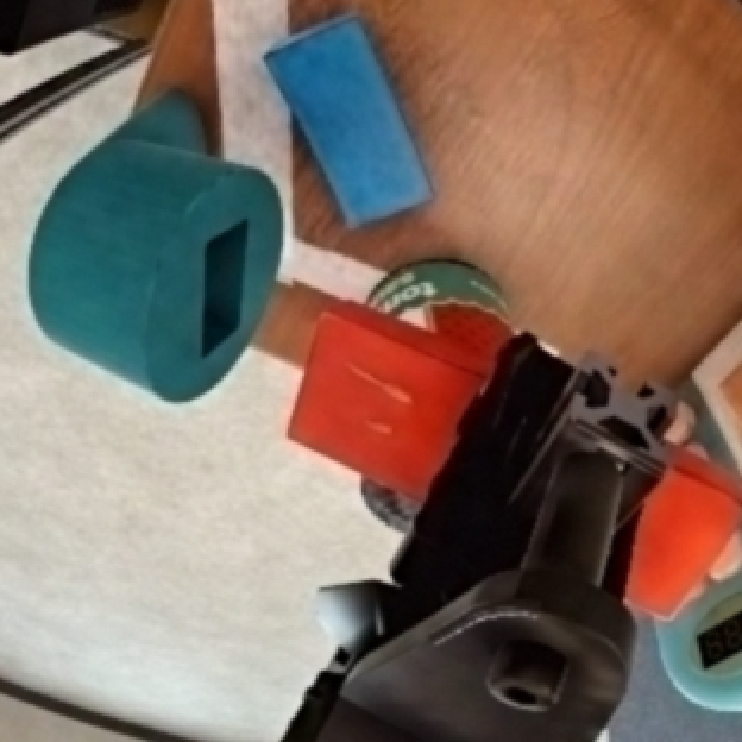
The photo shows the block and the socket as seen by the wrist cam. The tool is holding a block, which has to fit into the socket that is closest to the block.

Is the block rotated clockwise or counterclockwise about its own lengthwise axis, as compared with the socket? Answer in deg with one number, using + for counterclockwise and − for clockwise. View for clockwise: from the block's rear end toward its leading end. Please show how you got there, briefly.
Across its leading end, its midline runs from (298, 426) to (335, 302)
Matched to the socket, that would run from (307, 418) to (326, 308)
So it's rolled about 17° clockwise
Answer: -17
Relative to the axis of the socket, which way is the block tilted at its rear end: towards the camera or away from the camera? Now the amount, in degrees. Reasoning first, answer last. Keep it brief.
If it were straight, the block would be seen about 75° from end-on
It's seen about 73° from end-on
Its rear end leans 75 - 73 = 2° towards the camera, so its leading end points away from the camera
Answer: towards, 2 degrees
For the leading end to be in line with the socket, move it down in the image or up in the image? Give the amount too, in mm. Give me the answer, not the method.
up, 8.0 mm
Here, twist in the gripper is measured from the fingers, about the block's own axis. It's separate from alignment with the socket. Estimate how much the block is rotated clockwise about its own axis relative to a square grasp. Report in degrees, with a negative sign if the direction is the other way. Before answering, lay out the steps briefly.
Across its leading end, its midline runs from (298, 426) to (335, 302)
Square in the fingers, that would run from (312, 412) to (320, 313)
So it's rolled about 26° clockwise
Answer: 26
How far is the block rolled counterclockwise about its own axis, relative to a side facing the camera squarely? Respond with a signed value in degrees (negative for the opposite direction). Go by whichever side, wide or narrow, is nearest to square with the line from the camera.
22
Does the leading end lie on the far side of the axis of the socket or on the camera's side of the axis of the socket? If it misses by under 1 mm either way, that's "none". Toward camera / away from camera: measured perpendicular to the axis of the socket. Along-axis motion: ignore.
camera's side
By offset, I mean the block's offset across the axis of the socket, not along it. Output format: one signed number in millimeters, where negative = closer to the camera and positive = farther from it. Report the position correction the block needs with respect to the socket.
6.3
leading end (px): (316, 367)
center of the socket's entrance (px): (224, 289)
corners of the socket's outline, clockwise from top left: (205, 242), (248, 217), (239, 327), (201, 360)
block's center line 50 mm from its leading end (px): (545, 471)
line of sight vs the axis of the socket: 63 degrees
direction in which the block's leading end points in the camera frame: [-0.84, -0.40, 0.37]
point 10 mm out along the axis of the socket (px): (261, 304)
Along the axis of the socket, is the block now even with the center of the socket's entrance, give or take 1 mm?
no
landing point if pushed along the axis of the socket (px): (199, 317)
